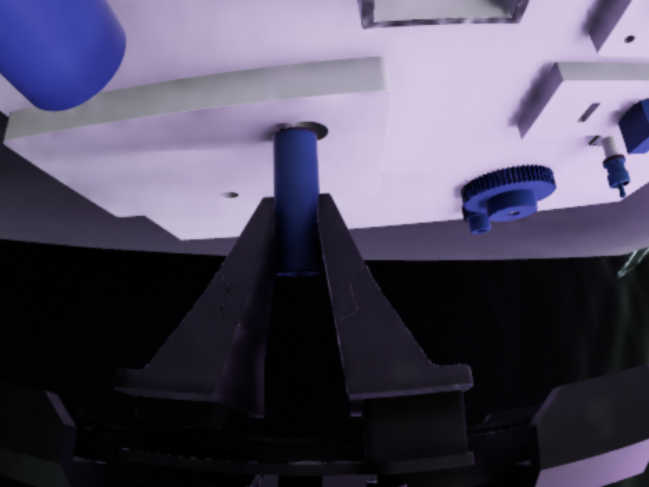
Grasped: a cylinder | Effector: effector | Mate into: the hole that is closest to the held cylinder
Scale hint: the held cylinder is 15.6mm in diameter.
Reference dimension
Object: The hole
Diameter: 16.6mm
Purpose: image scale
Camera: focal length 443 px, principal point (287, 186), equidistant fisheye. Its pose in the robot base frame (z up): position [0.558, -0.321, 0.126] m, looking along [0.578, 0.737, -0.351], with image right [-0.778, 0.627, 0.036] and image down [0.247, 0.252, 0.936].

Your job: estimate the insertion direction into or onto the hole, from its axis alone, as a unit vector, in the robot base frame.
[0.00, 0.00, -1.00]
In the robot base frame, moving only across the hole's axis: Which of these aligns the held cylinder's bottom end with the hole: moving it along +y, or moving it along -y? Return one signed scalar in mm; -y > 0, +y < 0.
-4.3
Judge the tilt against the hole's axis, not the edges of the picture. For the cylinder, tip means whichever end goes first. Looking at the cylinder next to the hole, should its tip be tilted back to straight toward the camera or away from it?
Its tip should be tilted back away from the camera.
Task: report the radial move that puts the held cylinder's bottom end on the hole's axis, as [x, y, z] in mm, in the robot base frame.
[-1.5, 4.3, 0.0]
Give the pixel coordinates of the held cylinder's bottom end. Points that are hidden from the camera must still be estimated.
(294, 135)
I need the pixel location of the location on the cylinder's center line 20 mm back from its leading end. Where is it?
(296, 188)
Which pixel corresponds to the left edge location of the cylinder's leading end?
(272, 136)
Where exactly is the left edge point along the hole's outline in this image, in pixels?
(281, 134)
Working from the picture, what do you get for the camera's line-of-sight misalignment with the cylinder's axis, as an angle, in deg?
66
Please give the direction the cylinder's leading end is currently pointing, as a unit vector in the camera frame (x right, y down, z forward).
[-0.03, -0.96, 0.29]
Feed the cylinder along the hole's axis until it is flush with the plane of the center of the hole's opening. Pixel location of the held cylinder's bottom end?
(294, 130)
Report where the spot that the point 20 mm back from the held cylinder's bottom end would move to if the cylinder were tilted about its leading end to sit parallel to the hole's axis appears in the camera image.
(297, 187)
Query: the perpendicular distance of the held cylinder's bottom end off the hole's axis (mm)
4.5
